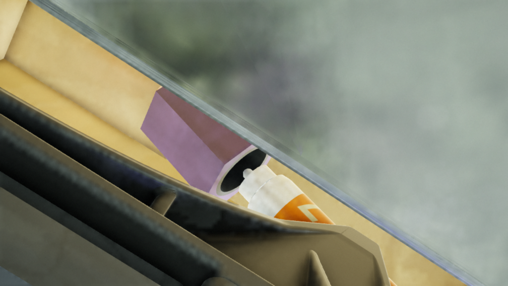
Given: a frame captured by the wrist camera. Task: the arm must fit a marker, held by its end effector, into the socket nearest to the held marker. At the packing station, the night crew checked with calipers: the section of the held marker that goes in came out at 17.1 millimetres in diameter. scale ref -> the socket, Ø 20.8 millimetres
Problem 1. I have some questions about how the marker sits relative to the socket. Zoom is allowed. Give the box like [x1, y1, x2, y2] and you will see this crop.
[160, 110, 300, 250]
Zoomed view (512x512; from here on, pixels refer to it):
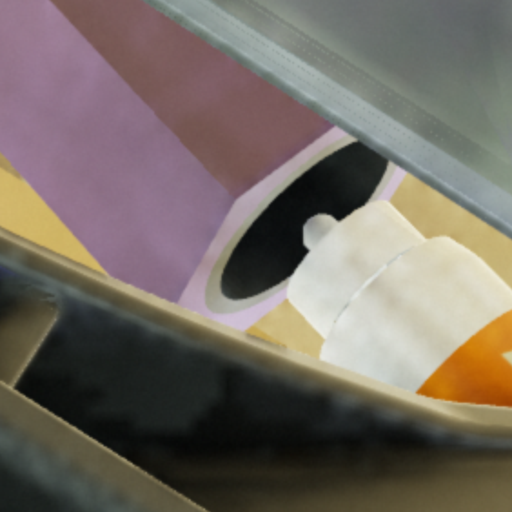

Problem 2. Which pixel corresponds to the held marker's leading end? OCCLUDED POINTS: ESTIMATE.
(309, 220)

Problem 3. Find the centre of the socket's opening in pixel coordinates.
(306, 219)

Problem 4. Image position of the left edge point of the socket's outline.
(225, 297)

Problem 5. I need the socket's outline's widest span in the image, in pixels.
224

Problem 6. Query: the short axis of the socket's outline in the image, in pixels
71

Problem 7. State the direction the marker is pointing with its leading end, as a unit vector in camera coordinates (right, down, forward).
[-0.67, -0.66, 0.34]

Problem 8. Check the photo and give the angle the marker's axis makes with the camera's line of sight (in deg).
71

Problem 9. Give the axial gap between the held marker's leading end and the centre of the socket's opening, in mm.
2

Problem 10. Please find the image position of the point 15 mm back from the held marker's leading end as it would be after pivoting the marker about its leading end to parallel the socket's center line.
(420, 338)

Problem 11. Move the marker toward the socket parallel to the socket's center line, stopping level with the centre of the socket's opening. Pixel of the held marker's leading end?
(295, 205)

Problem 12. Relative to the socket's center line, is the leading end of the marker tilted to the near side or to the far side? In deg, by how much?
0°

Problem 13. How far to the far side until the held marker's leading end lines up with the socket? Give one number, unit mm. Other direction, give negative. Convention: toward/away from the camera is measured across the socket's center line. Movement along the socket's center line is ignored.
5

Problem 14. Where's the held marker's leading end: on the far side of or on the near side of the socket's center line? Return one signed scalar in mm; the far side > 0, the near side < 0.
-5

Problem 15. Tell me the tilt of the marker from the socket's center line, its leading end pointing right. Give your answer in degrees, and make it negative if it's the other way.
-1
